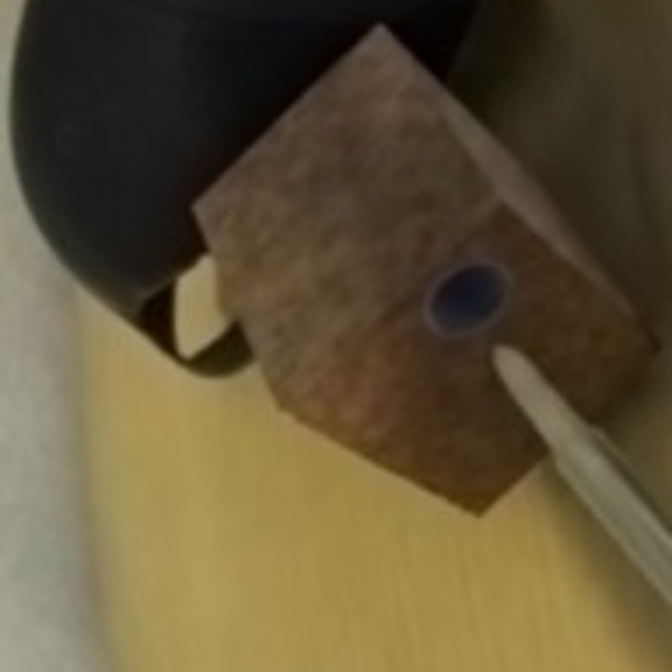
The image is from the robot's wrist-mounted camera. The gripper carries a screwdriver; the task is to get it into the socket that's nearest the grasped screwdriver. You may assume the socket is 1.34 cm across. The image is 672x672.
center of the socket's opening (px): (469,299)
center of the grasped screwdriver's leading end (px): (497,348)
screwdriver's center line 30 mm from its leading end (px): (612,488)
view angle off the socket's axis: 48°
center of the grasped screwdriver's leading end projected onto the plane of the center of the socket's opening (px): (454,281)

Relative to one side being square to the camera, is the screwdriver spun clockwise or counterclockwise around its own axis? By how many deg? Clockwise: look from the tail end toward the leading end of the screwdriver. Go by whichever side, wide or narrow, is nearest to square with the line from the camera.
clockwise, 4°

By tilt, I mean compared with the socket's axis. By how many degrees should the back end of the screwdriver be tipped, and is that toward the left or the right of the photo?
5°, toward the left.

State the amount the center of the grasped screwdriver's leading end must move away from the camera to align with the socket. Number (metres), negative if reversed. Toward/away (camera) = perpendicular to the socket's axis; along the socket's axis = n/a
0.0053

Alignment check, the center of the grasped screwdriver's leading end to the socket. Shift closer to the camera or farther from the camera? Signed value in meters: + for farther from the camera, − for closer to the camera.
0.0053

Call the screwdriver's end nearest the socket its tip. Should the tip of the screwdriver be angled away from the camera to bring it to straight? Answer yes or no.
yes

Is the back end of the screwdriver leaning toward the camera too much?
No
